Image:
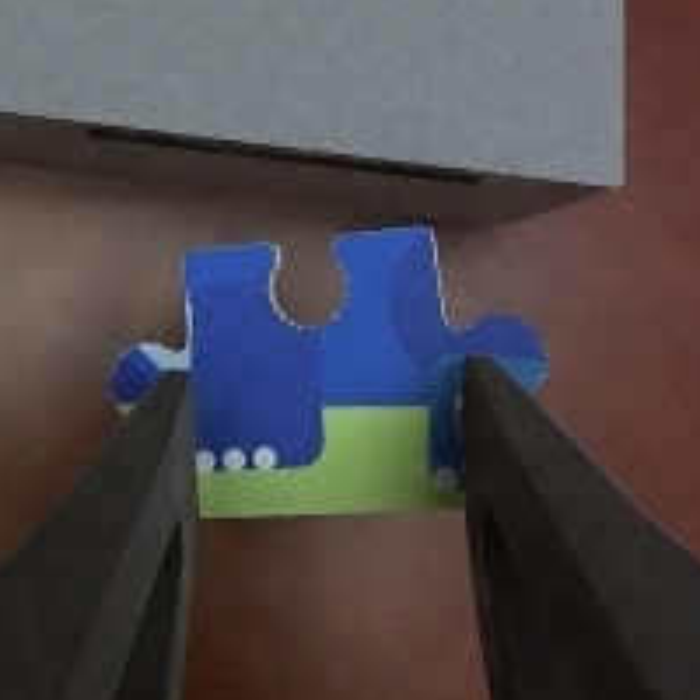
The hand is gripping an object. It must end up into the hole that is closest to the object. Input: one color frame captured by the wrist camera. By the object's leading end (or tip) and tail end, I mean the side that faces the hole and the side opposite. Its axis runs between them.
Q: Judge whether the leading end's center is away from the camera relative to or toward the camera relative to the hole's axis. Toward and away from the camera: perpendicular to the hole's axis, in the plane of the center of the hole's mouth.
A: toward
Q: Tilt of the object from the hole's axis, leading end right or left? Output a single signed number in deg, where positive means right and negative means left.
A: -10
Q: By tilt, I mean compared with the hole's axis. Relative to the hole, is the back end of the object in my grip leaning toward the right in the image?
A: Yes
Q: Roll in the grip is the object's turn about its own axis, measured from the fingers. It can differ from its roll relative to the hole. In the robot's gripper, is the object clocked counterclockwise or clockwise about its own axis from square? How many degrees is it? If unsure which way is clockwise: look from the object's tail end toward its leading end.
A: counterclockwise, 12°
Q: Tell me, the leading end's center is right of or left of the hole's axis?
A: right
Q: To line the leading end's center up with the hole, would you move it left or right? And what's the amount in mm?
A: left, 3 mm
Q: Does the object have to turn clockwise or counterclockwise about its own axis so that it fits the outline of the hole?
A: clockwise
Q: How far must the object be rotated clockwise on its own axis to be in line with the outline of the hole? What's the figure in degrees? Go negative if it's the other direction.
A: 21
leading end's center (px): (305, 240)
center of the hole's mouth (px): (285, 157)
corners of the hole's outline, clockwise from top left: (85, 127), (488, 177), (473, 185), (88, 137)
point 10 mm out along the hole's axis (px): (278, 232)
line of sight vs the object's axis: 83°
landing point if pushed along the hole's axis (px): (313, 137)
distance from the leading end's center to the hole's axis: 14 mm
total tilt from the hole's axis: 10°
